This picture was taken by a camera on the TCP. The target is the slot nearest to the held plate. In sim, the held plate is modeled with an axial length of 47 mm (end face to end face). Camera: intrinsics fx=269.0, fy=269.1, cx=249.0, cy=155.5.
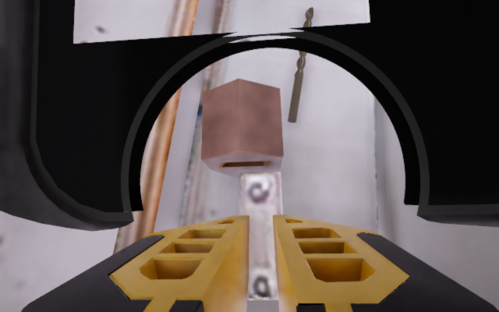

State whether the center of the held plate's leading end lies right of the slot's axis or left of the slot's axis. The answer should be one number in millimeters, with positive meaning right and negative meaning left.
6

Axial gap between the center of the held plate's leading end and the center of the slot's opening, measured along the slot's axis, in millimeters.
3 mm

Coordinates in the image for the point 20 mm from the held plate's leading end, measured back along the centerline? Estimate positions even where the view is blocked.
(260, 225)

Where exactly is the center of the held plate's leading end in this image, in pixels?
(258, 171)

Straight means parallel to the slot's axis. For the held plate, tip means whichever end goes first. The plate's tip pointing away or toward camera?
toward

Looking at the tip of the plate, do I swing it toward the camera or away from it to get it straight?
Away

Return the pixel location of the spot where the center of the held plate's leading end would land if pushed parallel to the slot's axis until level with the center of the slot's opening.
(258, 164)

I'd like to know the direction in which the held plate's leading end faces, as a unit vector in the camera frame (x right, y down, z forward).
[-0.03, -0.99, 0.16]

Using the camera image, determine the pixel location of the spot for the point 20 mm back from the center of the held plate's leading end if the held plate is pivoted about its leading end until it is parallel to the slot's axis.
(260, 225)

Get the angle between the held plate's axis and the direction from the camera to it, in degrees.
84

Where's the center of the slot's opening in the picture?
(244, 164)
